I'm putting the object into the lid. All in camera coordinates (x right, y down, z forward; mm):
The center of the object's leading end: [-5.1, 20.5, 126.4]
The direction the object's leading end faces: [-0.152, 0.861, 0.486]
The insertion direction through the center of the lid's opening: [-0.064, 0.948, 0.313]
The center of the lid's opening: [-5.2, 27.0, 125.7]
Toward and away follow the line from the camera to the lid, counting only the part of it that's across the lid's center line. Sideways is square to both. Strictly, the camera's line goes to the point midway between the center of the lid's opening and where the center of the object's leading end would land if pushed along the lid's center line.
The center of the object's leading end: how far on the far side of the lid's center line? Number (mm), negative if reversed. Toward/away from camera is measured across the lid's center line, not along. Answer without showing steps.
+3
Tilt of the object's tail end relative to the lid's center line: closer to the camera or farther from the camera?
Closer
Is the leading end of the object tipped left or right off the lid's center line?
Left
